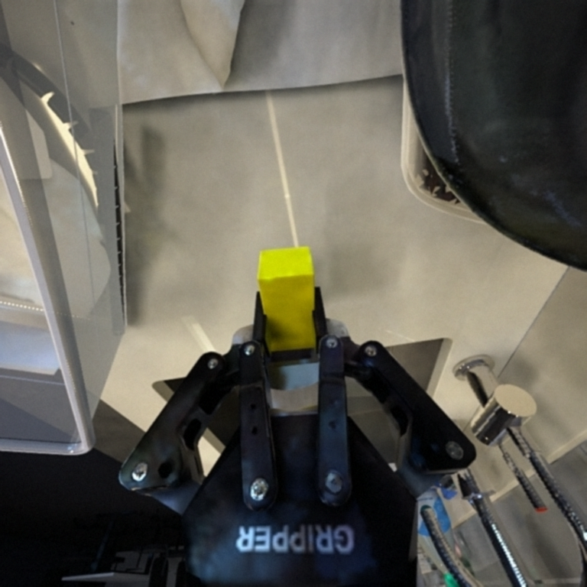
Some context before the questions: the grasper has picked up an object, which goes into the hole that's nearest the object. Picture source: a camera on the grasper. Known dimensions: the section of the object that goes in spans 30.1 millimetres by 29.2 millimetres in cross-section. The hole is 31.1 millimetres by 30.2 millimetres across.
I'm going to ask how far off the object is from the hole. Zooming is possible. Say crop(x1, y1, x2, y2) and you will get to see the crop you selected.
crop(210, 220, 370, 380)
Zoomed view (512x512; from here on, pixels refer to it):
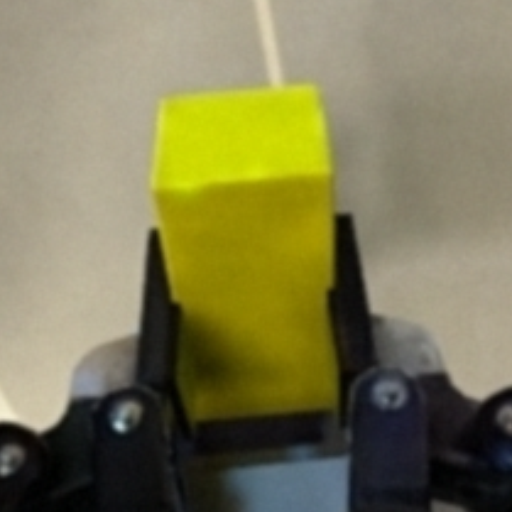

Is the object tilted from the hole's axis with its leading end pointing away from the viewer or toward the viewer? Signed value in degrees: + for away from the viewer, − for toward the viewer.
+0.2

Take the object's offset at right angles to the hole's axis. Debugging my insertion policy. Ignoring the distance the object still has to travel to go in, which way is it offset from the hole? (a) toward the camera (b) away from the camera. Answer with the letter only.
b

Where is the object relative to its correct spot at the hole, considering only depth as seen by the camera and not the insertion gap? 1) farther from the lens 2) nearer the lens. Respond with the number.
1
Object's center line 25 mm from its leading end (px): [253, 281]
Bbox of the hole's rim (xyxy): [178, 333, 332, 458]
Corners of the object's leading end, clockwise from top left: [196, 323], [322, 311], [337, 409], [195, 423]

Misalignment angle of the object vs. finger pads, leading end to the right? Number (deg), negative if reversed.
+0.4

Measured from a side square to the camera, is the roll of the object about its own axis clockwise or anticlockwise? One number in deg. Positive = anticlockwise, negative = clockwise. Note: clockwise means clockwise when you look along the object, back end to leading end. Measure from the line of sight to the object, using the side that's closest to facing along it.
-1.4
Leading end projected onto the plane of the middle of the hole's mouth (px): [262, 363]
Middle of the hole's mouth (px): [250, 391]
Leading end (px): [262, 363]

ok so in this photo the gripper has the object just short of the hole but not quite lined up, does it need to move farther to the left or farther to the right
farther to the left

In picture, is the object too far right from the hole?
Yes
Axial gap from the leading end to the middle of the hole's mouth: 0 mm
